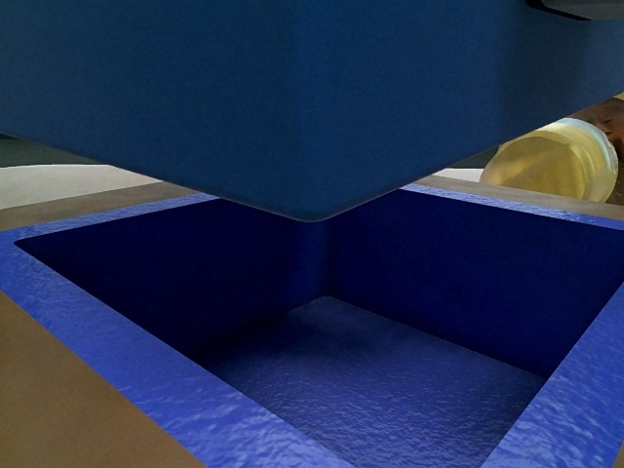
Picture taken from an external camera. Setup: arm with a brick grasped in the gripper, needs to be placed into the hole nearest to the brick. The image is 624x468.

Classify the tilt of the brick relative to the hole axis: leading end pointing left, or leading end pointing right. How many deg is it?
2 deg right
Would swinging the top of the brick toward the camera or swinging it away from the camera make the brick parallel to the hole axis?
away
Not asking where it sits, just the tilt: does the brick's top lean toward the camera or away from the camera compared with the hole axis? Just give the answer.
toward
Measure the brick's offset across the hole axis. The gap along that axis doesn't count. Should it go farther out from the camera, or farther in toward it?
Farther in toward the camera, 1 mm.
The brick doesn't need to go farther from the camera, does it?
No, it doesn't.
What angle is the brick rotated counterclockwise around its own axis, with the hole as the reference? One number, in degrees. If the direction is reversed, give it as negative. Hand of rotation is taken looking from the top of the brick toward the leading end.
0
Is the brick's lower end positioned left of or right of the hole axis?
left
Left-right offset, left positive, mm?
7 mm
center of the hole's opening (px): (347, 239)
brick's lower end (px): (297, 105)
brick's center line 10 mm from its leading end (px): (294, 25)
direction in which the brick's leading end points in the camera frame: [0.03, 0.93, 0.37]
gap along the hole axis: 19 mm
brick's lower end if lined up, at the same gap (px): (352, 106)
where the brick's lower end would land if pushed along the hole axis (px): (297, 236)
